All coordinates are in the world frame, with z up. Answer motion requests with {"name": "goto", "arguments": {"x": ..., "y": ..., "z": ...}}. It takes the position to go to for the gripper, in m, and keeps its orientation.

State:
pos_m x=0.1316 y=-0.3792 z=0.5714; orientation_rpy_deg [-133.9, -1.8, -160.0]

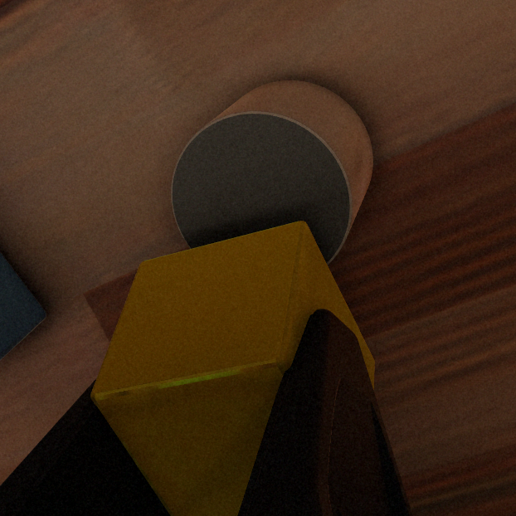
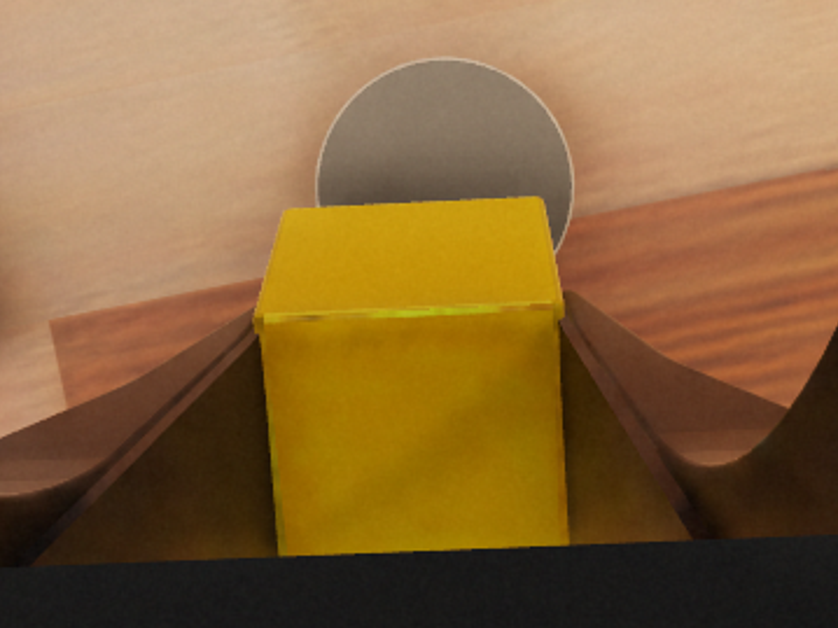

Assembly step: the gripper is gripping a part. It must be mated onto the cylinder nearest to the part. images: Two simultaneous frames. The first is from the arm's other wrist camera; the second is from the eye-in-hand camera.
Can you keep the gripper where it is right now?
{"name": "goto", "arguments": {"x": 0.1316, "y": -0.3792, "z": 0.5714}}

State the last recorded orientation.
[-133.9, -1.8, -160.0]
